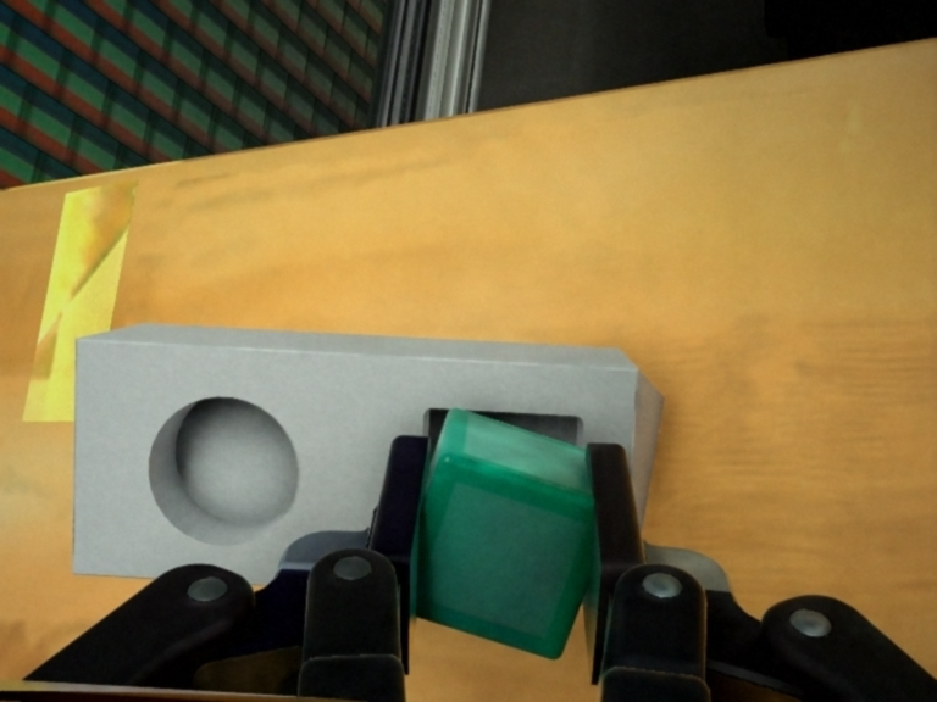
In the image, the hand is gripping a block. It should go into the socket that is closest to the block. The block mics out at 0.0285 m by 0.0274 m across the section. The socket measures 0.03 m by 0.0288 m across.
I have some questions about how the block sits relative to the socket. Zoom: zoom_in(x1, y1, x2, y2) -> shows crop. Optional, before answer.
zoom_in(350, 402, 650, 702)
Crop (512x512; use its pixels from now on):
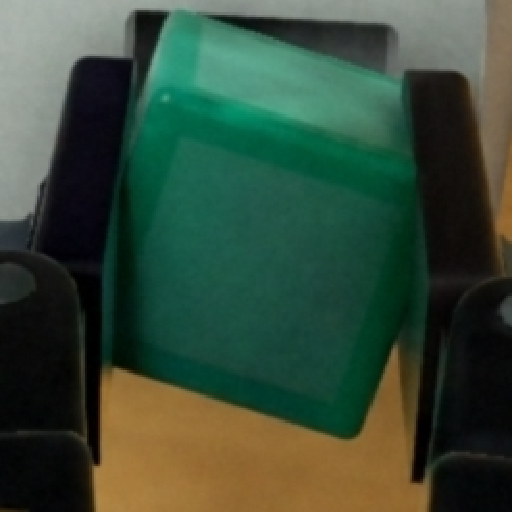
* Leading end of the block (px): [259, 163]
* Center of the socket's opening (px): [255, 146]
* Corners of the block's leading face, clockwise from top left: [170, 2], [430, 87], [345, 318], [92, 237]
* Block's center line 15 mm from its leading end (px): [258, 214]
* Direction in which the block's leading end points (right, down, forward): [0.03, -0.21, 0.98]
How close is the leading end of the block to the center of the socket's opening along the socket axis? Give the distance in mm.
Unclear when looking along the axis: about 0 to 13 mm. A look from the side would settle it.
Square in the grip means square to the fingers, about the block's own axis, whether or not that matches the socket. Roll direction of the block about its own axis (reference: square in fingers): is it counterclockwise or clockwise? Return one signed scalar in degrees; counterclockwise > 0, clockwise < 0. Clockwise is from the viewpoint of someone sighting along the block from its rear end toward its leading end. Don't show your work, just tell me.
-15
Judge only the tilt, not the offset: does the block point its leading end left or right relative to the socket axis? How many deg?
0°
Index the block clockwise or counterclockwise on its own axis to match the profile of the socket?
Counterclockwise
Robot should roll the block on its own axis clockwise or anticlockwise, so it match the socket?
anticlockwise
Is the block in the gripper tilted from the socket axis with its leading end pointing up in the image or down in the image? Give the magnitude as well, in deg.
6° up
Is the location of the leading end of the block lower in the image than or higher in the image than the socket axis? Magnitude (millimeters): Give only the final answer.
0.1 mm higher
